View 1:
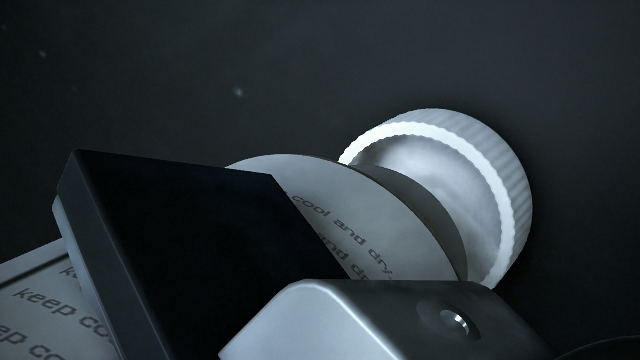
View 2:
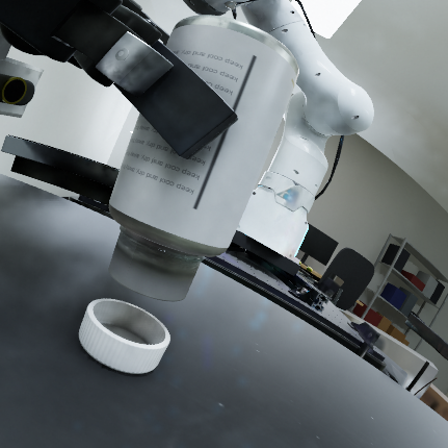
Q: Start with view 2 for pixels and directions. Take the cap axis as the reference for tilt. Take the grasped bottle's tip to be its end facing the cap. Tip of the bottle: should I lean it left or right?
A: Left.

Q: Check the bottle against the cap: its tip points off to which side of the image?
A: Right

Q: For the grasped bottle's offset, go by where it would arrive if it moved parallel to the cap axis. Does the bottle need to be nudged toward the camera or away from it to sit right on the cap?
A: Toward it

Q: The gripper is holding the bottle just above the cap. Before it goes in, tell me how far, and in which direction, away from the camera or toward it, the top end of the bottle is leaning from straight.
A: 3 degrees, toward the camera

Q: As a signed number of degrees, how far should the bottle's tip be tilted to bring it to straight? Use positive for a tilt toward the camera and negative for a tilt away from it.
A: +3°
